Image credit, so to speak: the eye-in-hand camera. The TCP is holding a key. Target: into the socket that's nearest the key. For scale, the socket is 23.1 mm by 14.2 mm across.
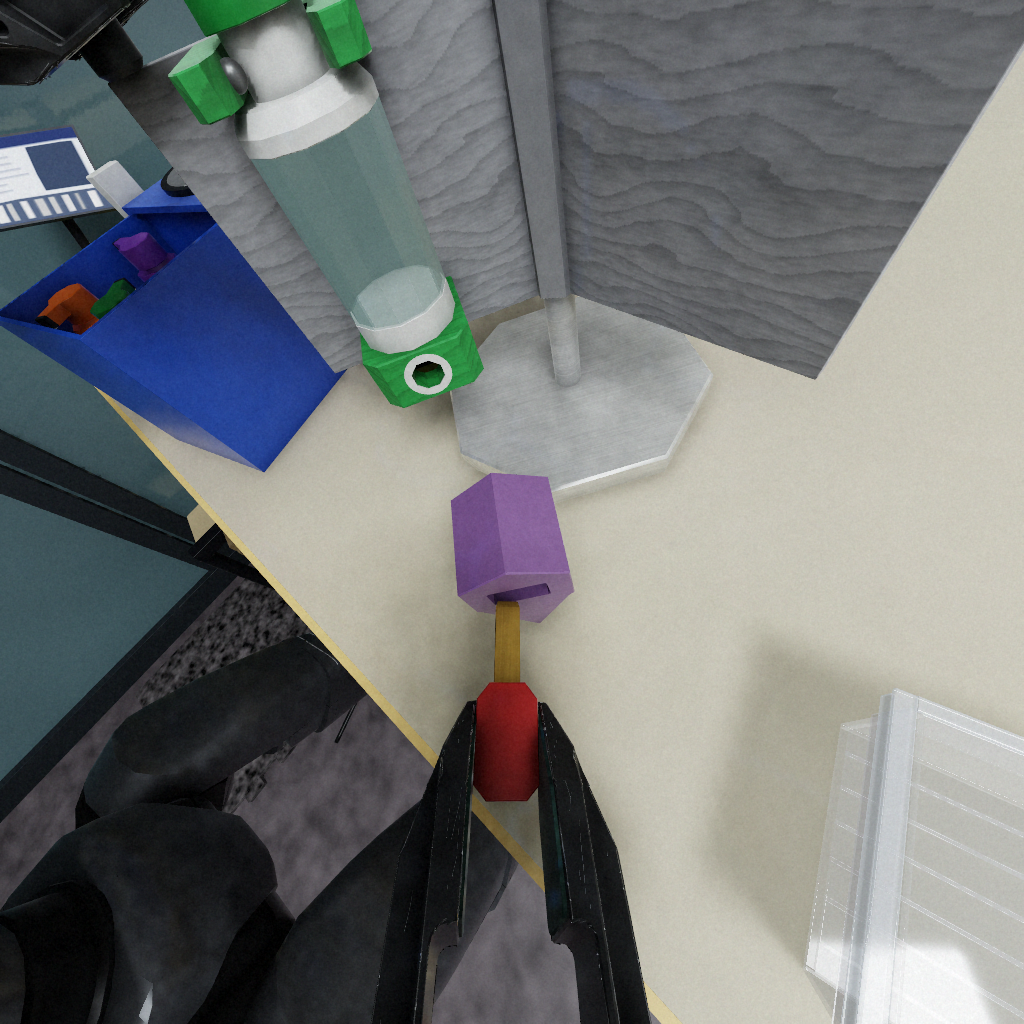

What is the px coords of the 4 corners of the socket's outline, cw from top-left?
(485, 595), (546, 582), (551, 593), (495, 605)
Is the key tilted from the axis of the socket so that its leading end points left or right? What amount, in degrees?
Right, 8.3 degrees
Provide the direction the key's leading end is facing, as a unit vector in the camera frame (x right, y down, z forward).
[0.00, -0.87, 0.50]
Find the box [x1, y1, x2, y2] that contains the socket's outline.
[485, 582, 551, 605]
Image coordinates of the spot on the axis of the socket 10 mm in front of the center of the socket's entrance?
(523, 620)
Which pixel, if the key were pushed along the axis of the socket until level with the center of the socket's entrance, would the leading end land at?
(506, 596)
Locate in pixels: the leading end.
(507, 601)
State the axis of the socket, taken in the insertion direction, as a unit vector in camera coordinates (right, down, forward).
[-0.14, -0.85, 0.50]
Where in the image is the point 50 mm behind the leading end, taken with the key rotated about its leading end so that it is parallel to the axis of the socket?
(529, 756)
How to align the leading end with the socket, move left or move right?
Right
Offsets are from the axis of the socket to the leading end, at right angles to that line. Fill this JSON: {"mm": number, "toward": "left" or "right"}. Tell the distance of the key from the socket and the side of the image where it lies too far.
{"mm": 4.9, "toward": "left"}
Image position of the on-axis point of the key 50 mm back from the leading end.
(506, 758)
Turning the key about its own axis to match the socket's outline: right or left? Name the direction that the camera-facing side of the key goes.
Left
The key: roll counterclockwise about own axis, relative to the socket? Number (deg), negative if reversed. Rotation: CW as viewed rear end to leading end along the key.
-15.5
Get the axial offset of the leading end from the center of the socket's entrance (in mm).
2.2 mm
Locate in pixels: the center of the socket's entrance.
(519, 594)
